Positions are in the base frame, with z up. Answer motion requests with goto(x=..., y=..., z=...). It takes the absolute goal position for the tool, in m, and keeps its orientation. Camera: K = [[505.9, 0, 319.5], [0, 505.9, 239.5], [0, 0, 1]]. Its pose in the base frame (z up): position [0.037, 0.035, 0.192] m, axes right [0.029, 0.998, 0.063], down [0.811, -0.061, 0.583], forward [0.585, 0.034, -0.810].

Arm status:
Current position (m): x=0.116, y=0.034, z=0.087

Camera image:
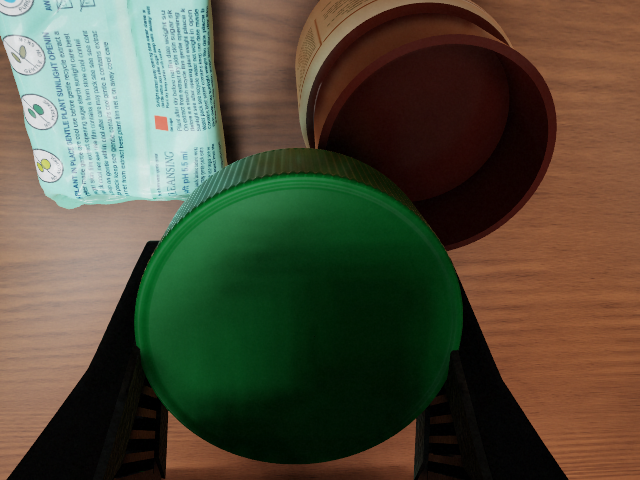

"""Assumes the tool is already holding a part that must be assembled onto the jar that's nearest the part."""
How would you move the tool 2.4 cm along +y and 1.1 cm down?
goto(x=0.116, y=0.058, z=0.076)
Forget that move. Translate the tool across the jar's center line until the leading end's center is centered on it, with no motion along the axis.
goto(x=0.092, y=0.069, z=0.087)
